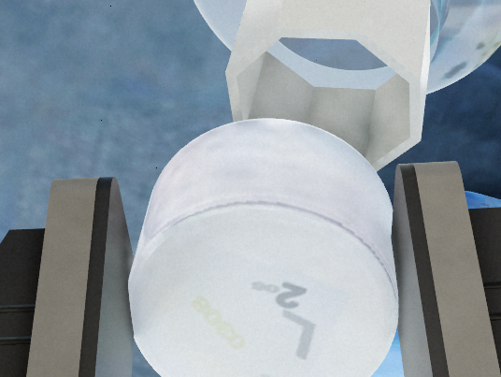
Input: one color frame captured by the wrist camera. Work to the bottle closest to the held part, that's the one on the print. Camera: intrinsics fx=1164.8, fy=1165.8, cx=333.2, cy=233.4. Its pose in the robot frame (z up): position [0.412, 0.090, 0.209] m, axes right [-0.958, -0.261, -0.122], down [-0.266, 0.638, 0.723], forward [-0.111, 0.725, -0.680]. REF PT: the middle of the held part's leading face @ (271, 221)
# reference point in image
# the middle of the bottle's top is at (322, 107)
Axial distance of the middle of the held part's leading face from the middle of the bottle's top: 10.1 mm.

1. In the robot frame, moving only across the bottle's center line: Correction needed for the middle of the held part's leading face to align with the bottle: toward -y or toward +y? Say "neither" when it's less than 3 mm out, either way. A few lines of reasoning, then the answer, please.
Move to the right ≈ 3.5 mm, along [-1.00, -0.09, 0.00]
Move further from the camera ≈ -13.0 mm, along [-0.09, 1.00, 0.00]
y: 3.5 × -0.09 + -13.0 × 1.0 = -13.3 mm
Answer: -y
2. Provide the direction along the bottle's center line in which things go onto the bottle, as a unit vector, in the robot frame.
[0.00, 0.00, -1.00]
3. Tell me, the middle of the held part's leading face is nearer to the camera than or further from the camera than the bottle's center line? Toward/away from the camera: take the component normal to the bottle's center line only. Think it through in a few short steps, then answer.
Leading end at (271, 221), bottle at (322, 107)
Gap along the axis ≈ 10.1 mm
Pushed straight on, it lands at (283, 170)
Its miss has a component of 69.3 px further from the camera
Scale that way ≈ 5.35 px/mm
Offset = 69.3 / 5.35 = 13.0 mm
Answer: further
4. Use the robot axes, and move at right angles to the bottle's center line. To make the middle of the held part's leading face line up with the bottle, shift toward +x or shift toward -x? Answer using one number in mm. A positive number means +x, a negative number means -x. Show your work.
Move to the right ≈ 3.5 mm, along [-1.00, -0.09, 0.00]
Move further from the camera ≈ -13.0 mm, along [-0.09, 1.00, 0.00]
x: 3.5 × -1.0 + -13.0 × -0.09 = -2.3 mm
Answer: -2.3
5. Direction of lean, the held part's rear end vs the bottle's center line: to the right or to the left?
right
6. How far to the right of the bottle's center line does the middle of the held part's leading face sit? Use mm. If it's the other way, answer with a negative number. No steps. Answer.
-3.5
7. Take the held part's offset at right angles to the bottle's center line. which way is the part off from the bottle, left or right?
left
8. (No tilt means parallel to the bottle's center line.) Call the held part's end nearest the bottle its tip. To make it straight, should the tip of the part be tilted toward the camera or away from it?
The tip should be tilted 14° toward the camera.
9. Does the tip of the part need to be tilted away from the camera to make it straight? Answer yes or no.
no
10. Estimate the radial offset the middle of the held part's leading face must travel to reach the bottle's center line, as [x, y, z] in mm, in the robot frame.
[-2.3, -13.2, 0.0]
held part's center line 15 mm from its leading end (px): (265, 287)
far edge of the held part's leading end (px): (254, 316)
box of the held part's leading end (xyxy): [150, 114, 393, 317]
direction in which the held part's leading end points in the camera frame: [0.01, -0.56, 0.83]
